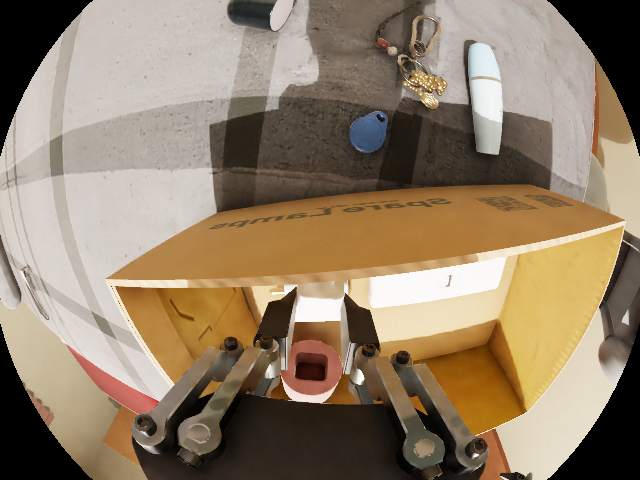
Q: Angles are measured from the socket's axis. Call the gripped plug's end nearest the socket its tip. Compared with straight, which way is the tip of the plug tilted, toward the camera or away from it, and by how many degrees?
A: Away from the camera, 7°
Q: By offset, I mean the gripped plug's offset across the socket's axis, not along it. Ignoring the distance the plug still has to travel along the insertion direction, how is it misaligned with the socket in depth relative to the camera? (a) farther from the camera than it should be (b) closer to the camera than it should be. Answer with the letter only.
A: a
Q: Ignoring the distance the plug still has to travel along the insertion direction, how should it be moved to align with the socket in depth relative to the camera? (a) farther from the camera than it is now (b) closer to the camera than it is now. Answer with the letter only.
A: b
